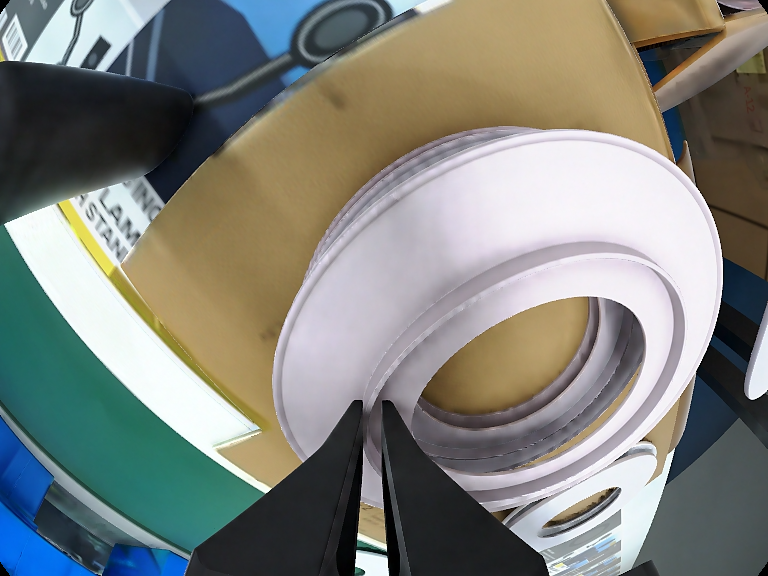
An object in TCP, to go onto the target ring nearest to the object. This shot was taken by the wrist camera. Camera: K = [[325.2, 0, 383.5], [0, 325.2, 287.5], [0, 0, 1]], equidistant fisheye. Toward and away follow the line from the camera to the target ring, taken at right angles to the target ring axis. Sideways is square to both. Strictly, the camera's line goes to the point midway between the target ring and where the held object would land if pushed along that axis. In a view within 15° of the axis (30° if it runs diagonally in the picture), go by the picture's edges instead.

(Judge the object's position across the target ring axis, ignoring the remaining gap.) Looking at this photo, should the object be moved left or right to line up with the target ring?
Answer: It should be moved right.
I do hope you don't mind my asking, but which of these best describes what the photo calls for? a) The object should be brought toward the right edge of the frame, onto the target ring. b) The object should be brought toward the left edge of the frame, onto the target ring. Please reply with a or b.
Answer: a
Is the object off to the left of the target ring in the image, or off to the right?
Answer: It's off to the left.
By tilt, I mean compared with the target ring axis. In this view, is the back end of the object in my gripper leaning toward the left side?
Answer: Yes
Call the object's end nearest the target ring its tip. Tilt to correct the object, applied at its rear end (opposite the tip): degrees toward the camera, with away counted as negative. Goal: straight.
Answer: 2°
